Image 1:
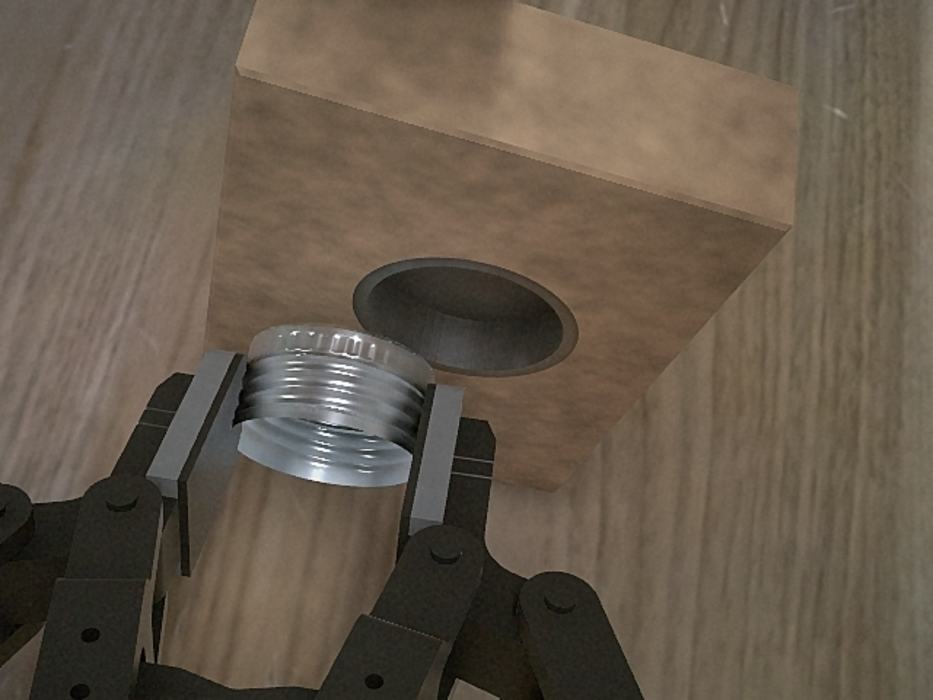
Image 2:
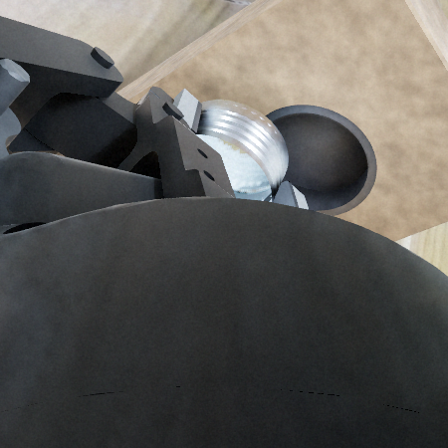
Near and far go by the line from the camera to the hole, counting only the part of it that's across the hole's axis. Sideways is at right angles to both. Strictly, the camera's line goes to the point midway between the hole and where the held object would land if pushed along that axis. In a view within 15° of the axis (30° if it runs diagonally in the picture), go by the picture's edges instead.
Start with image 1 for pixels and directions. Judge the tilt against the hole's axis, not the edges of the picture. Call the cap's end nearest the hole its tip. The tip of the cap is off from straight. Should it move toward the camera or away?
away

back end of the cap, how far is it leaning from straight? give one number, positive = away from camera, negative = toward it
+5°

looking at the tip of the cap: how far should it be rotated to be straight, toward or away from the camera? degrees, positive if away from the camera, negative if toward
+5°

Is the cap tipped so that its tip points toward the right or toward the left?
Its tip points toward the left.

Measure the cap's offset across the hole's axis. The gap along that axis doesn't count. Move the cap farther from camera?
No

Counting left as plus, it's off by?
20.4 mm

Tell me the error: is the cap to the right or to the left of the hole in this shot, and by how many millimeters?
To the left, 20.4 millimeters
